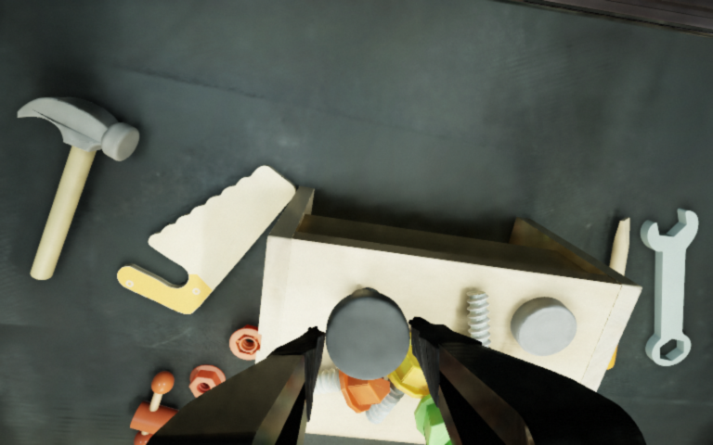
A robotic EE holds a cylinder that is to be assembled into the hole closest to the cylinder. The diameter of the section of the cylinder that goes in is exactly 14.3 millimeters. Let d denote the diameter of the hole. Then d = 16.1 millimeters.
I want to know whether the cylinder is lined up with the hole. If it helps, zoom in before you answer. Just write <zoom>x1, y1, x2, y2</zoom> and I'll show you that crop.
<zoom>280, 250, 410, 380</zoom>
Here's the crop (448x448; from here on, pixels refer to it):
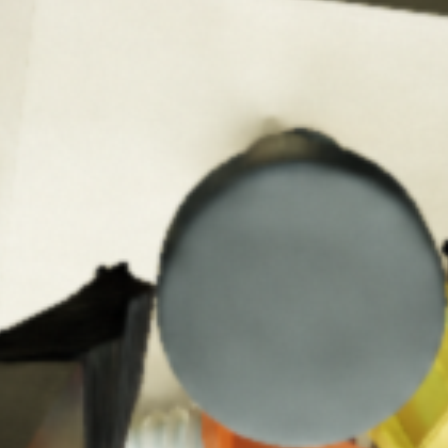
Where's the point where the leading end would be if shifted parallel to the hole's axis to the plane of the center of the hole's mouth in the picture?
(280, 162)
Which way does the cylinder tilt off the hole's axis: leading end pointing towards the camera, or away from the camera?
away
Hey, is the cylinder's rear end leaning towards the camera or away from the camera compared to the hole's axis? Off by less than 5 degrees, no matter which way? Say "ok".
towards
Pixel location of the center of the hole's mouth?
(299, 174)
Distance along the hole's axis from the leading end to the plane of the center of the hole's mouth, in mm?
4 mm
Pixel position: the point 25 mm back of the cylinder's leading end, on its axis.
(289, 226)
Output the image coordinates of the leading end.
(281, 177)
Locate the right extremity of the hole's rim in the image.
(351, 168)
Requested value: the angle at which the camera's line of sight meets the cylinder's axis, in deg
15
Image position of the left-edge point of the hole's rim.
(248, 180)
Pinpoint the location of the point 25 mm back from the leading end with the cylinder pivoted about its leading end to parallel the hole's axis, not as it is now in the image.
(291, 273)
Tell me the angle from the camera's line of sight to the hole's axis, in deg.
30
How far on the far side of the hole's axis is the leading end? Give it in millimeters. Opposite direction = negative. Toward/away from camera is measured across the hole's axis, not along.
-2
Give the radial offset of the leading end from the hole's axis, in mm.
4
